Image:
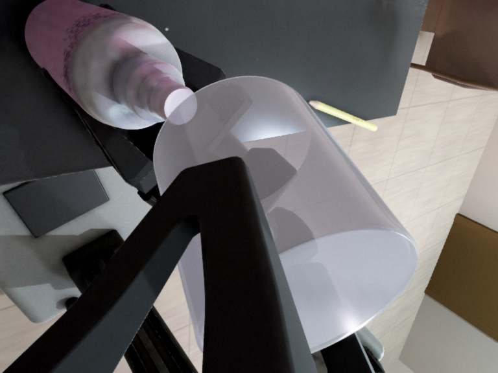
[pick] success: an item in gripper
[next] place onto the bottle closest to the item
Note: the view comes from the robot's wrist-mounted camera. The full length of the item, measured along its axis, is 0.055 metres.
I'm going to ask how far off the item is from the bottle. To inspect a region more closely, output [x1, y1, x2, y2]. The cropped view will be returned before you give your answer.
[150, 0, 450, 300]
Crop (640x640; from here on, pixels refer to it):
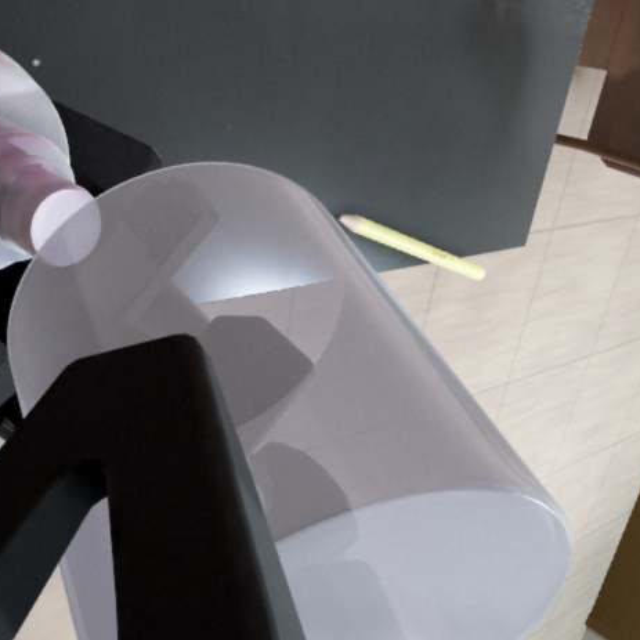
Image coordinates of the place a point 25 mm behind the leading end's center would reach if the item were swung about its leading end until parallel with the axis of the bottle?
(303, 398)
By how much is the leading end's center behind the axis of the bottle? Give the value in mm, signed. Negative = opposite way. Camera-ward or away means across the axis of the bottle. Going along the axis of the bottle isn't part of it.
+1
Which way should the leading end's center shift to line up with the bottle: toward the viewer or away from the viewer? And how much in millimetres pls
1 mm toward
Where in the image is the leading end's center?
(186, 325)
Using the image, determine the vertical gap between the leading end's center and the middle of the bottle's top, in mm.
38
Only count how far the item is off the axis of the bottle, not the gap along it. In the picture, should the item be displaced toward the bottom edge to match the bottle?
No
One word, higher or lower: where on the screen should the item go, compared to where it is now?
higher
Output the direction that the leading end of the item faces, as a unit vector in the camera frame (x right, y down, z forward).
[-0.31, -0.65, 0.69]
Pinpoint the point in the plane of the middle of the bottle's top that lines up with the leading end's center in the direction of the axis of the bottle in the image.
(62, 248)
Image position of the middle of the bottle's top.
(66, 228)
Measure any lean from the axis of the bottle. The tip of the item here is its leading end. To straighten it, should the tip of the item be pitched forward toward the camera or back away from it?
The tip should be pitched forward toward the camera.
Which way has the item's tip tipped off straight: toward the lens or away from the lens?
Away from the lens, by 7°.
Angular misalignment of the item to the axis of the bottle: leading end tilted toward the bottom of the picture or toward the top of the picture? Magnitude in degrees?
20° up
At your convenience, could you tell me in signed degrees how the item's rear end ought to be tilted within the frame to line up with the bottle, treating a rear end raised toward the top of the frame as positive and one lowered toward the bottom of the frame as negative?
+20°
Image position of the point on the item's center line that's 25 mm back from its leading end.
(245, 446)
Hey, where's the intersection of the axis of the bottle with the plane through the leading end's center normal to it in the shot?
(193, 302)
